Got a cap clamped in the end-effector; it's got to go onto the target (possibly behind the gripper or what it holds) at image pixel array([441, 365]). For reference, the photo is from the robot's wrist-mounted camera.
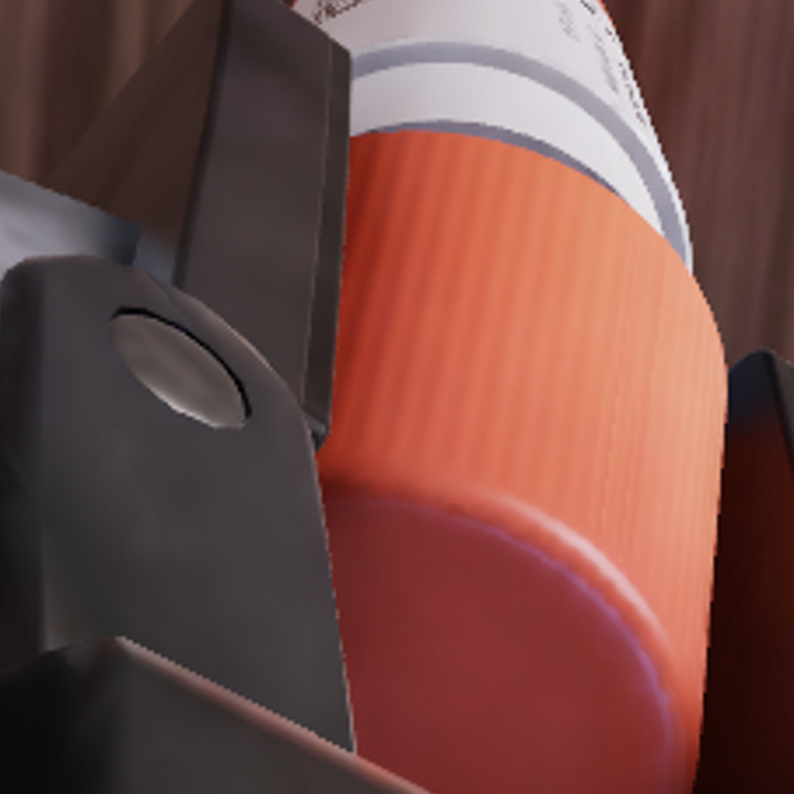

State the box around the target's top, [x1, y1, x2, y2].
[188, 121, 689, 603]

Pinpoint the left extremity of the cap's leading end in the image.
(138, 372)

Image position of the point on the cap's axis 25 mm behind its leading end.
(359, 743)

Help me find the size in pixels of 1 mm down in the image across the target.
20.4

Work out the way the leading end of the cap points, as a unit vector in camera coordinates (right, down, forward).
[-0.02, -0.51, 0.86]

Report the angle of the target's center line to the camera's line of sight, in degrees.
13°

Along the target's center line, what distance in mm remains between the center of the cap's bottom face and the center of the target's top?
Unclear from nearly end-on: probably 0 to 12 mm. A look from the side would help.

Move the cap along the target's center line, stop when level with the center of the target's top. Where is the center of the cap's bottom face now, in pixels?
(434, 353)

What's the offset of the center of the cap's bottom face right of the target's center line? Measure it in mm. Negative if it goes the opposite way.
-0.3

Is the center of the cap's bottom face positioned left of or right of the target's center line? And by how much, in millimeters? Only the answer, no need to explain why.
left, 0.3 mm

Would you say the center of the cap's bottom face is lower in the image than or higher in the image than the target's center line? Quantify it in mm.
higher, 0.6 mm

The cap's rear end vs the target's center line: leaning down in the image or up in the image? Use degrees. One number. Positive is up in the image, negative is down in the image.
-21

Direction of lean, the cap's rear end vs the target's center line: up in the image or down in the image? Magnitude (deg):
down, 21°

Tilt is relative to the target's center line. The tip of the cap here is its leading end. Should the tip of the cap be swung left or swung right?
It should be swung left.

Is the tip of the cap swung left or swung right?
It's swung right.
